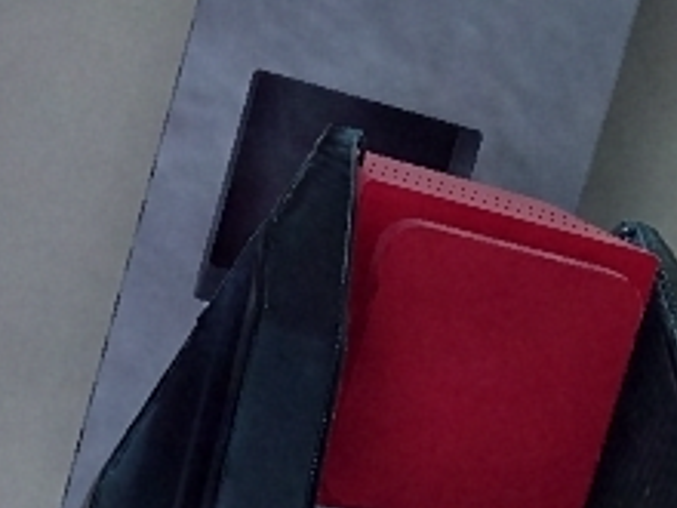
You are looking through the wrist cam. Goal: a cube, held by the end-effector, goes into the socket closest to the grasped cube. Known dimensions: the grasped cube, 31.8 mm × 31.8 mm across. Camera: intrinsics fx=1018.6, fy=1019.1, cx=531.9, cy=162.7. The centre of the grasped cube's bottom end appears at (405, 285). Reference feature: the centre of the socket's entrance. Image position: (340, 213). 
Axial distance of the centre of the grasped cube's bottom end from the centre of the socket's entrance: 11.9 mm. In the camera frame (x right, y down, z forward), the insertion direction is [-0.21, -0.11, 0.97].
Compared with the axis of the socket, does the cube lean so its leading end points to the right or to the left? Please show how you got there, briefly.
Leading end at (405, 285)
30 mm back along its center line: (457, 349)
If it were straight, that would be at (429, 348)
The difference has a component of 27.4 px to the right
At about 9.4 px/mm, that's 27.4 / 9.4 = 2.9 mm
Its tail end leans asin(2.9 / 30) = 6° that way, so its leading end points to the left
=> left
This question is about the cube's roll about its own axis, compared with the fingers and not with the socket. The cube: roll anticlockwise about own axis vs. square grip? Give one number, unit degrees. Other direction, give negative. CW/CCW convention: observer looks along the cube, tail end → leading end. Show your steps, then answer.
Across its leading end, its midline runs from (371, 398) to (438, 172)
Square in the fingers, that would run from (366, 397) to (443, 173)
So it's rolled about 2° anticlockwise
=> 2
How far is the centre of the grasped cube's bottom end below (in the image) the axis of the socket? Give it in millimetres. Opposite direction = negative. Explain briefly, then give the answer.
Leading end at (405, 285), socket at (340, 213)
Gap along the axis ≈ 11.9 mm
Pushed straight in, it lands at (397, 267)
Its miss has a component of 55.8 px toward the bottom of the picture
Scale that way ≈ 6.83 px/mm
Offset = 55.8 / 6.83 = 8.2 mm
=> 8.2
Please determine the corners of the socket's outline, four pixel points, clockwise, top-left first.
(254, 67), (484, 131), (421, 350), (191, 298)
